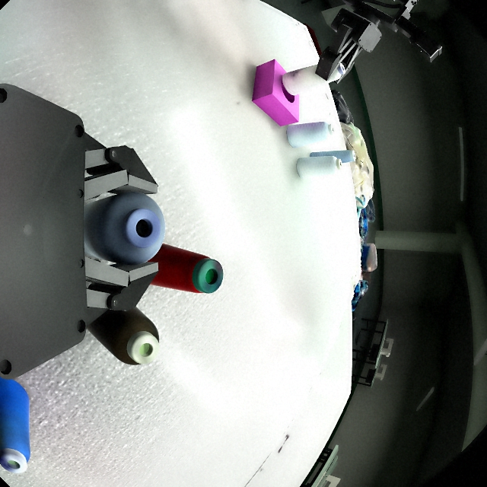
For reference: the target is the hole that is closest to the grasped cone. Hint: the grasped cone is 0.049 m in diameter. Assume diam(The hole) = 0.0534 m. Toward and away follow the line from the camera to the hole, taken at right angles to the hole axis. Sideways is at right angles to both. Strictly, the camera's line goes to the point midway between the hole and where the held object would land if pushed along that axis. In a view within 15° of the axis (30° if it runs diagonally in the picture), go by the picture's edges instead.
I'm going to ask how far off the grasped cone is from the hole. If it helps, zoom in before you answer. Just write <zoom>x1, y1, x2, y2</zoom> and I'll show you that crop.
<zoom>250, 10, 370, 130</zoom>
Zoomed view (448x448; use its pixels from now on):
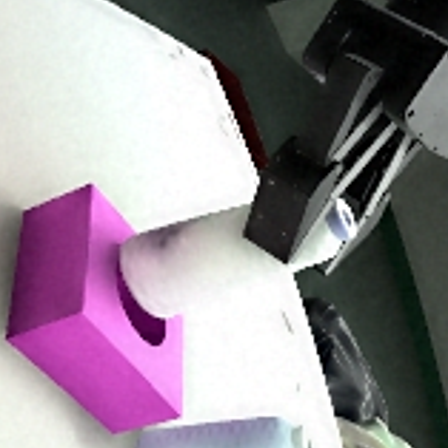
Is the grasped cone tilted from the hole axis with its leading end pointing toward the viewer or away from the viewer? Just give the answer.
Away
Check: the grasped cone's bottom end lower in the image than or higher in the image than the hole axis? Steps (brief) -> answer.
Leading end at (146, 277), hole at (142, 301)
Gap along the axis ≈ 9.7 mm
Pushed straight in, it lands at (130, 282)
Its miss has a component of 21.1 px toward the top of the picture
Scale that way ≈ 1.8 px/mm
Offset = 21.1 / 1.8 = 11.7 mm
Answer: Higher
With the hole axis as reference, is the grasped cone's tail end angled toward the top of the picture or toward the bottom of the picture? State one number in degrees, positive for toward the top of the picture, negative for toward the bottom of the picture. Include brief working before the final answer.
Leading end at (146, 277)
50 mm back along its center line: (228, 250)
If it were straight, that would be at (233, 252)
The difference has a component of 2.7 px toward the top of the picture
At about 1.92 px/mm, that's 2.7 / 1.92 = 1.4 mm
Its tail end leans asin(1.4 / 50) = 2° that way, so its leading end points toward the bottom of the picture
Answer: +2
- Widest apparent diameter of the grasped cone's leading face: 88 px
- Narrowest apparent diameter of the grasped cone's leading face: 44 px
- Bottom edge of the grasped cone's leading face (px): (164, 318)
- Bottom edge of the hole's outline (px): (159, 345)
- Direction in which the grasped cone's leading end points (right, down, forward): [-0.68, -0.11, 0.73]
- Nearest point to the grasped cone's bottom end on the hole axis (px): (158, 296)
